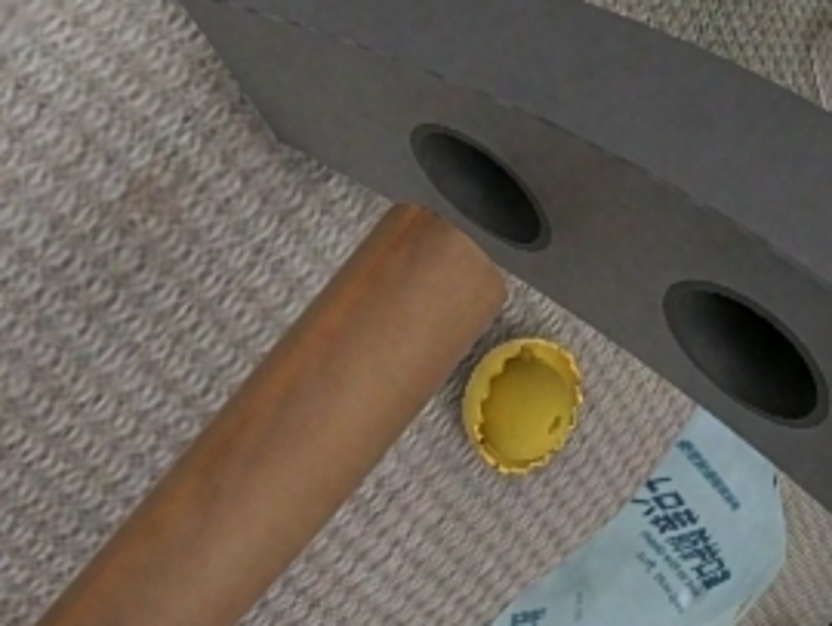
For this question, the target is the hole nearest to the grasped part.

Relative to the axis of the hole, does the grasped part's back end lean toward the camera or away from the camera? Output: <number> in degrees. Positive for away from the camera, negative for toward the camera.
-2
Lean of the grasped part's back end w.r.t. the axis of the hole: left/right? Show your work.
Leading end at (448, 254)
50 mm back along its center line: (276, 463)
If it were straight, that would be at (269, 456)
The difference has a component of 8.9 px right
At about 5.55 px/mm, that's 8.9 / 5.55 = 1.6 mm
Its back end leans asin(1.6 / 50) = 2° that way, so its leading end points left
Final answer: Right
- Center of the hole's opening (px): (479, 189)
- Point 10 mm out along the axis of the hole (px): (447, 226)
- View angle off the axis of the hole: 67°
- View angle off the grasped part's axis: 71°
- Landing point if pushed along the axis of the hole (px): (491, 203)
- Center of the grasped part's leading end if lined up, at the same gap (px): (435, 240)
